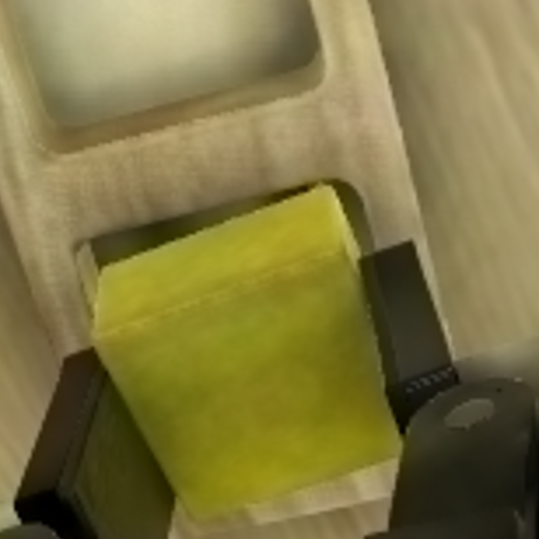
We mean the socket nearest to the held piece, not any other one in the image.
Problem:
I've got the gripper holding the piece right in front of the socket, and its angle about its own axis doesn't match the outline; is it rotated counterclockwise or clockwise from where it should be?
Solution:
It's rotated 7.6° counterclockwise from where it should be.
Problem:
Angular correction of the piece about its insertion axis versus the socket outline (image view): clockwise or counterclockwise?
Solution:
clockwise
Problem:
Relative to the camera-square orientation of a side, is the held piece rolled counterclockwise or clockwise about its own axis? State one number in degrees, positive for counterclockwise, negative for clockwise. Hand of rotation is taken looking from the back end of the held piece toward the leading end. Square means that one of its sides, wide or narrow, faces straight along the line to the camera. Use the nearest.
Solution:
+18.4
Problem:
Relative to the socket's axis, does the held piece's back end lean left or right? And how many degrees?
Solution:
Right, 1.4 deg
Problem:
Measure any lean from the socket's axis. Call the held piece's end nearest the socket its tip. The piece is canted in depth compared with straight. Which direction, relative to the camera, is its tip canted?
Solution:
Toward the camera
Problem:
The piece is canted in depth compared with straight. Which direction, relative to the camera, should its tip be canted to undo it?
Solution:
Away from the camera
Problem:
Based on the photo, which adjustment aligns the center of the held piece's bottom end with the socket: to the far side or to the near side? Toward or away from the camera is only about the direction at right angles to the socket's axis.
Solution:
Far side
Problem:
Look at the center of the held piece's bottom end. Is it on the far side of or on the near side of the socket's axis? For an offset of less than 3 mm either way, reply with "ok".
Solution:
Near side
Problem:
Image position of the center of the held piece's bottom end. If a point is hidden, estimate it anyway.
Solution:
x=258, y=320
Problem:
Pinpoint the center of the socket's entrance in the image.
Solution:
x=248, y=334
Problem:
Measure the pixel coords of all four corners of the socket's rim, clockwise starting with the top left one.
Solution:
x=68, y=242, x=358, y=171, x=417, y=419, x=147, y=479
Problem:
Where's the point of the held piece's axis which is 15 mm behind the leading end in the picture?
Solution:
x=262, y=387
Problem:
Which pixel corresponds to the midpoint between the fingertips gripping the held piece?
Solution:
x=265, y=355
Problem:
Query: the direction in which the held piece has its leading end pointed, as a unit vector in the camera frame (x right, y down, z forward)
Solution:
[0.03, -0.44, 0.90]
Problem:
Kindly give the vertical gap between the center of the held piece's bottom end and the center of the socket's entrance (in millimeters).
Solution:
9.6 mm
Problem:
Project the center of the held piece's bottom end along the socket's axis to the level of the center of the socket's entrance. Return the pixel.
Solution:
x=257, y=289
